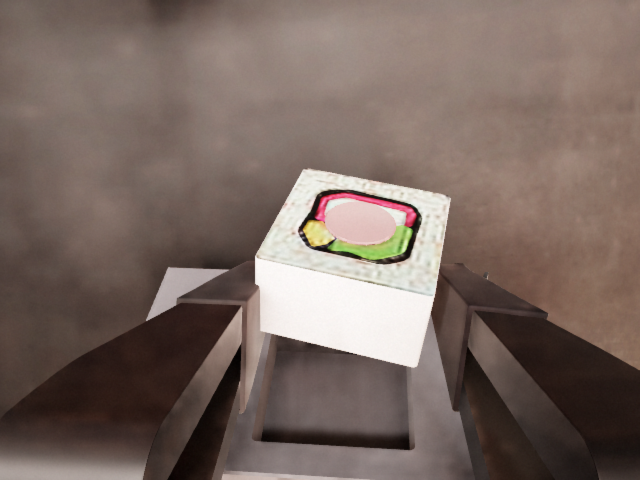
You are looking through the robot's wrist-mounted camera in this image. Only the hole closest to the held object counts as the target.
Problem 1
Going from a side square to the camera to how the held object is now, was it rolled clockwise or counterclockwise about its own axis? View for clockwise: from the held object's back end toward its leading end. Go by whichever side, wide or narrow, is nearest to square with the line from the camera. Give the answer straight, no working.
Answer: Clockwise
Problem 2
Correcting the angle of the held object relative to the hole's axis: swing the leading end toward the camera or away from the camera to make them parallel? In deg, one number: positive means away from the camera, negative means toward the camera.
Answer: 1
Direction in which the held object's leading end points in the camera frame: [-0.06, 0.79, 0.61]
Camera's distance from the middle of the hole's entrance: 16.4 cm
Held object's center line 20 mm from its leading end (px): (360, 228)
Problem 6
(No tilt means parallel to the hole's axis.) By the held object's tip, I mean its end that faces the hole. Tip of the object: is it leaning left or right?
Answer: Left.
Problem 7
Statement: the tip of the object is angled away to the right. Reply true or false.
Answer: false
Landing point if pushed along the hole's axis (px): (350, 365)
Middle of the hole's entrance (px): (337, 378)
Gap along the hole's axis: 25.9 mm
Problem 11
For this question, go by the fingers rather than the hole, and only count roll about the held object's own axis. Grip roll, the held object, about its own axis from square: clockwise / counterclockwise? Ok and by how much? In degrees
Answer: Clockwise, 12 degrees
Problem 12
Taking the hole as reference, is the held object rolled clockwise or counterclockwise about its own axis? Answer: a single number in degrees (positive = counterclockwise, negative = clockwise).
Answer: -10
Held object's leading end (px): (351, 294)
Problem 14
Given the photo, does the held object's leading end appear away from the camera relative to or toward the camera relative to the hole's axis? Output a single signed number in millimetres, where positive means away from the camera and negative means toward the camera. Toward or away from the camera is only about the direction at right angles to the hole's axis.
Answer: 4.6
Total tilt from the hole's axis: 5 degrees
